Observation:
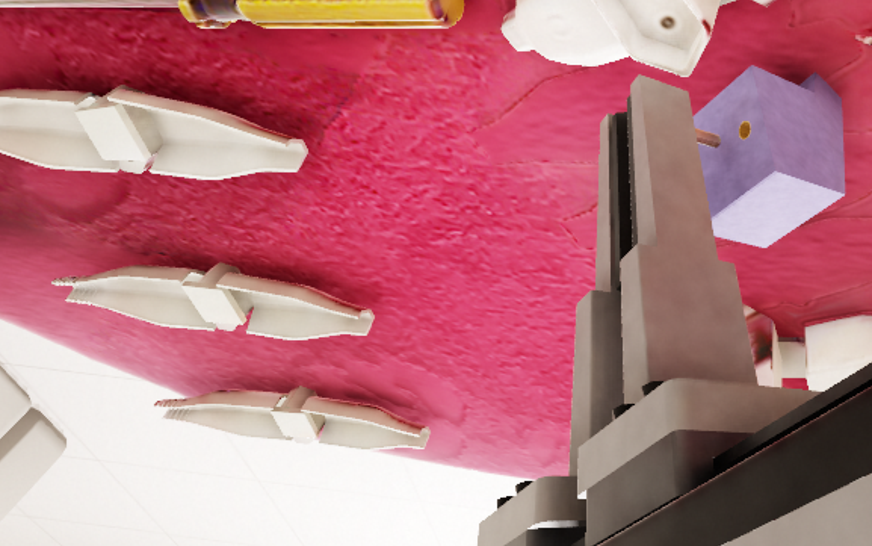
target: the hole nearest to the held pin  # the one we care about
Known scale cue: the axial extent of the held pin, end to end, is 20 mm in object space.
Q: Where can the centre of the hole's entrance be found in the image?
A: (744, 130)
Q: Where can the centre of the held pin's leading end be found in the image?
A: (718, 141)
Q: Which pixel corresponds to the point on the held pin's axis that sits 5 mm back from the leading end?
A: (703, 138)
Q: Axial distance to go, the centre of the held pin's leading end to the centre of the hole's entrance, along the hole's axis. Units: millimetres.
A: 2 mm
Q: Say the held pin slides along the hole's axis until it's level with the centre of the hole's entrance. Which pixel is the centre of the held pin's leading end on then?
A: (724, 143)
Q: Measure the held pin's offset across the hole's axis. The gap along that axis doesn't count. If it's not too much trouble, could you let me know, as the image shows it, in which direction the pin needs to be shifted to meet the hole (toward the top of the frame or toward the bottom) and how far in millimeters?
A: Toward the top of the frame, 5 mm
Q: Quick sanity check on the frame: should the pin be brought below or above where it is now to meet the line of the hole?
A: Above
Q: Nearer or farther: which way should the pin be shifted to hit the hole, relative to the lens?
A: Nearer
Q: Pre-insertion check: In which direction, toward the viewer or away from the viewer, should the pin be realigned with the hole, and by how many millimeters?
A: Toward the viewer, 6 mm
